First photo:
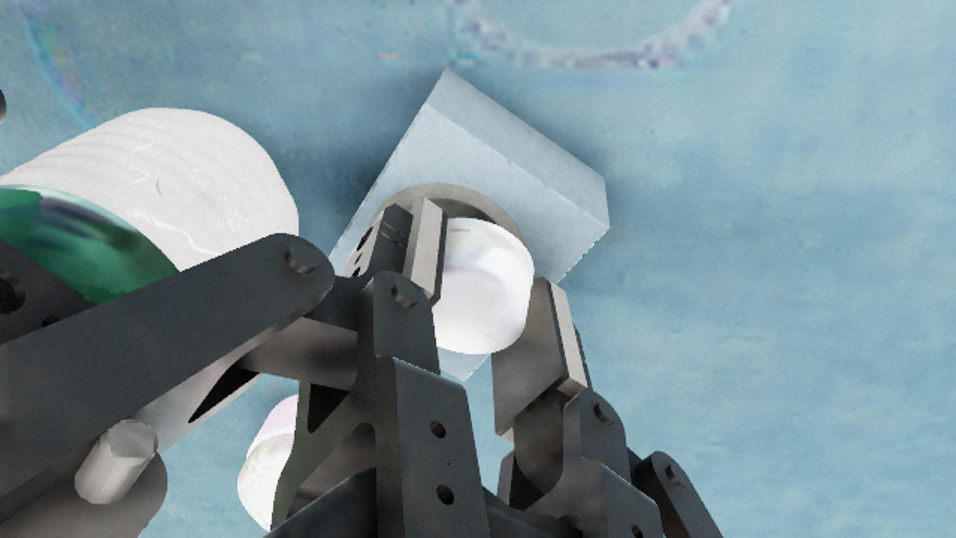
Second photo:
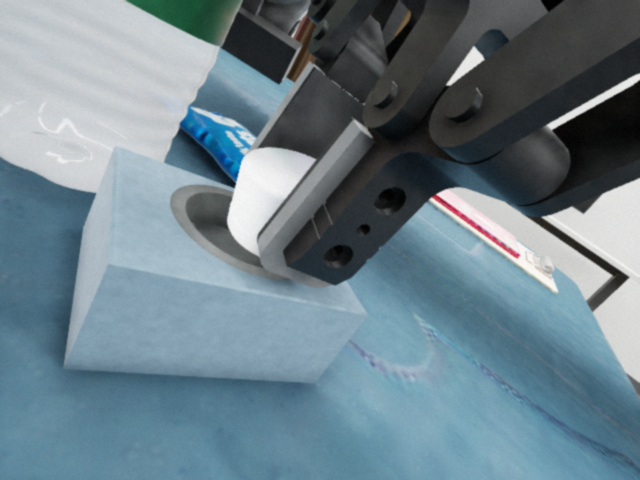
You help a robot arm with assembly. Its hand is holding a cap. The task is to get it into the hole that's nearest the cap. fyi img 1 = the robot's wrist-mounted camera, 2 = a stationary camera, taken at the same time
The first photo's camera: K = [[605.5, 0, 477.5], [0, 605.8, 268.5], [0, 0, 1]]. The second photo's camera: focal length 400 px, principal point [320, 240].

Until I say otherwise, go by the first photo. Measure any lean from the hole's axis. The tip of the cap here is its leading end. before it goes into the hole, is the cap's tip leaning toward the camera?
yes

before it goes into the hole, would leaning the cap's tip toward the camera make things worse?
yes

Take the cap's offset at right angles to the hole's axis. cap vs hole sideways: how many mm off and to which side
7.3 mm, right

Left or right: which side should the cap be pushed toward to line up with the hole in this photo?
left

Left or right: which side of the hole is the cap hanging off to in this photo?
right

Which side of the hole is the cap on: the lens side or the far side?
the lens side
